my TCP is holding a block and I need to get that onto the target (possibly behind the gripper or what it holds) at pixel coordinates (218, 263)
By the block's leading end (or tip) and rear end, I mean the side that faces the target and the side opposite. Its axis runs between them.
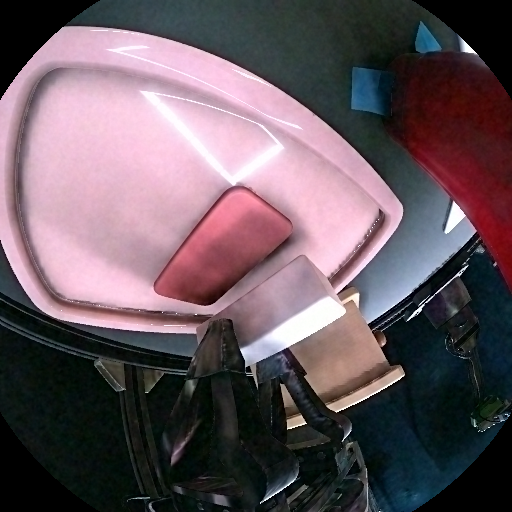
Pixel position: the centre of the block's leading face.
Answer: (258,302)
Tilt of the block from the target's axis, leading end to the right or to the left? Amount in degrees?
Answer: Right, 0.7 degrees
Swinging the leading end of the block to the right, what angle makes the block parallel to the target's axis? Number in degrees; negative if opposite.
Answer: -0.7
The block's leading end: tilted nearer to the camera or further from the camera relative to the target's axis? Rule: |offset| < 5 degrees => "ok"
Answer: ok
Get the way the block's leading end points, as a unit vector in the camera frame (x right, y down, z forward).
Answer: [-0.28, -0.70, 0.66]
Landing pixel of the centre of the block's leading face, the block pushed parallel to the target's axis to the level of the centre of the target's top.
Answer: (249,277)
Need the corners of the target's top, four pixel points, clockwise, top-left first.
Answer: (237,181), (299,228), (210,308), (149,293)
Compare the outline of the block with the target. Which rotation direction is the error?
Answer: Clockwise
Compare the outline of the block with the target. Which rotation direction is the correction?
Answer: Counterclockwise
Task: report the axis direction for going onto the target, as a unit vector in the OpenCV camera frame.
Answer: [-0.30, -0.71, 0.64]
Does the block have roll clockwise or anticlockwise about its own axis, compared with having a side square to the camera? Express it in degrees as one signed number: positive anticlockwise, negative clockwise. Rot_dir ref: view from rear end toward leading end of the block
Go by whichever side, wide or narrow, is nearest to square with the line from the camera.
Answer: 28.1
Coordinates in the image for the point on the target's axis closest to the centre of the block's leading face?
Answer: (225,291)
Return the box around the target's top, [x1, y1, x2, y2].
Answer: [149, 181, 299, 308]
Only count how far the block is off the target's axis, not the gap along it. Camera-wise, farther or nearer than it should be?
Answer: Farther
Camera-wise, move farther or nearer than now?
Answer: Nearer
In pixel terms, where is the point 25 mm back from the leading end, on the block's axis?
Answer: (273,344)
